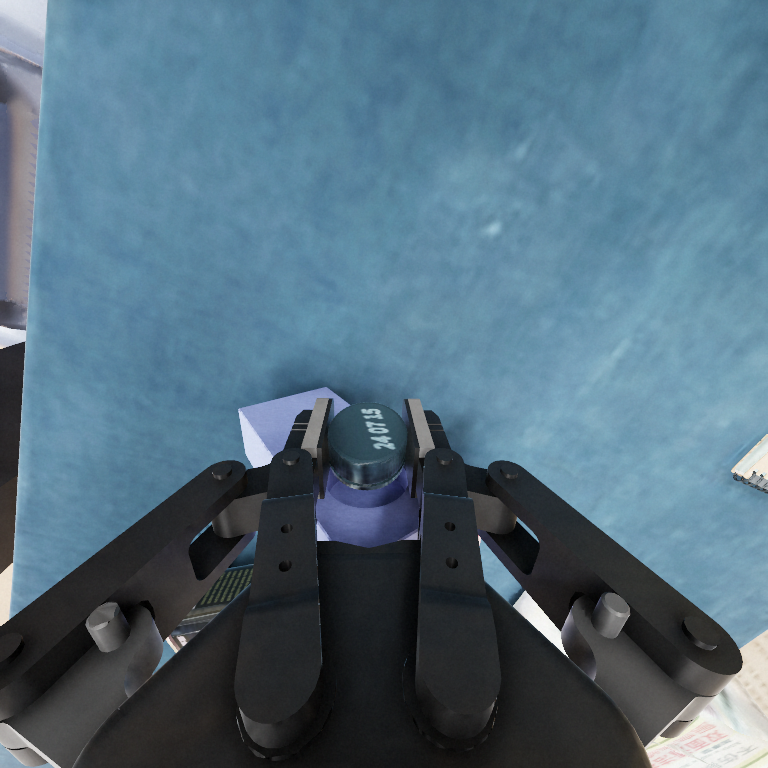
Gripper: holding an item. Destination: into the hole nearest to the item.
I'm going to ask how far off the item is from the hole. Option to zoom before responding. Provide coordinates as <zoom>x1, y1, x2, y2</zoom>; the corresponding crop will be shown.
<zoom>260, 390, 430, 560</zoom>
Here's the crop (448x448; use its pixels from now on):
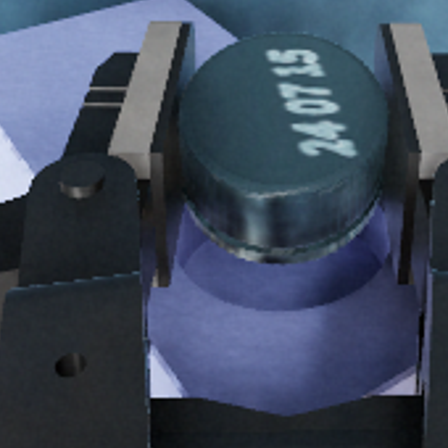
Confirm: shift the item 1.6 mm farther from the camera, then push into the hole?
Not yet. That move goes the wrong way. Tilt the item's tail end 21 degrees farther from the camera, pivoting on its leading end. Move the item 1.6 mm closer to the camera. Then slide it straight in.
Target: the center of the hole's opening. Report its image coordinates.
[283, 232]
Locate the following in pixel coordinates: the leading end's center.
[282, 173]
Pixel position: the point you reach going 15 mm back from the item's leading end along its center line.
[285, 115]
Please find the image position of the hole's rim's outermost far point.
[284, 167]
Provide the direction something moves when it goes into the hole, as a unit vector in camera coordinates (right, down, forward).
[-0.03, 0.91, 0.41]
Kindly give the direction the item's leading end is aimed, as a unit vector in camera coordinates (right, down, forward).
[-0.06, 0.70, 0.71]
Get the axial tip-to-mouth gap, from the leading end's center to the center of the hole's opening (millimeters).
10.1 mm
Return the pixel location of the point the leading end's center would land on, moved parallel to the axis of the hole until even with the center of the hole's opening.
[282, 225]
